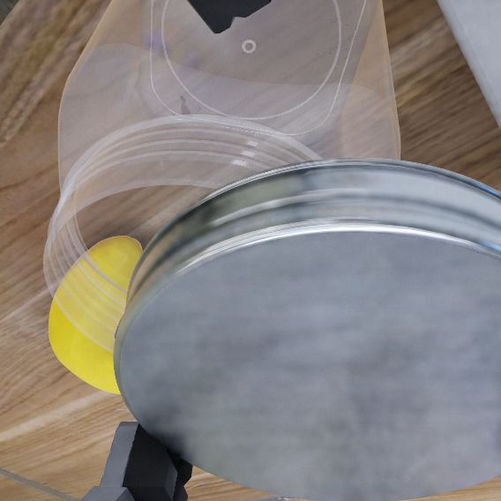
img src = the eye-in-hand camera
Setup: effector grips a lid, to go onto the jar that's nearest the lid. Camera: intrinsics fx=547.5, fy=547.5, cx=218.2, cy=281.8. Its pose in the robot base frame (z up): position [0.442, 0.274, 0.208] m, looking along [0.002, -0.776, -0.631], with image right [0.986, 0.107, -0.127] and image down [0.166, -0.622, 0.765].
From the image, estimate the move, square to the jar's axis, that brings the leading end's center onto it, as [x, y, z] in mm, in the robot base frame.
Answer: [-28.1, -16.6, 0.0]
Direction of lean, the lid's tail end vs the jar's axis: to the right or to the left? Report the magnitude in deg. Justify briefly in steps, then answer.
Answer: Leading end at x=334, y=339
10 mm back along its center line: x=336, y=380
If it were straight, that would be at x=334, y=383
The difference has a component of 0.6 px to the right
At about 5.43 px/mm, that's 0.6 / 5.43 = 0.1 mm
Its tail end leans asin(0.1 / 10) = 1° that way, so its leading end points to the left
Answer: right, 1°
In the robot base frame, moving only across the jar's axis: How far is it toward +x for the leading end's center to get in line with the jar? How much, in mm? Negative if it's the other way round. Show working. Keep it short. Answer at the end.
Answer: Move to the right ≈ -29.8 mm, along [0.99, 0.11, 0.00]
Move away from the viewer ≈ 13.4 mm, along [0.11, -0.99, 0.00]
x: -29.8 × 0.99 + 13.4 × 0.11 = -28.0 mm
Answer: -28.0
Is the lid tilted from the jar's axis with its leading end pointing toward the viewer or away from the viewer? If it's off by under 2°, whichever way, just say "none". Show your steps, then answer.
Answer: Leading end at x=334, y=339
10 mm back along its center line: x=336, y=380
If it were straight, that would be at x=334, y=383
The difference has a component of 2.8 px toward the viewer
At about 2.79 px/mm, that's 2.8 / 2.79 = 1.0 mm
Its tail end leans asin(1.0 / 10) = 6° that way, so its leading end points away from the viewer
Answer: away
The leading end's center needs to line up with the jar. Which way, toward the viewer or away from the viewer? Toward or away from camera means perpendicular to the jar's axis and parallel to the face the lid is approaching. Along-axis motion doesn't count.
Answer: away
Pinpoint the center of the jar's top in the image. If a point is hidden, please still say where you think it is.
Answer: x=200, y=304
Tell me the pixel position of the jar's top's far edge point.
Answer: x=203, y=383
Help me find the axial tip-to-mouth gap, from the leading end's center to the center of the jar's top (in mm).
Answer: 15.3 mm
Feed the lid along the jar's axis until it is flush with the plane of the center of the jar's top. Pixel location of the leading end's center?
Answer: x=334, y=280
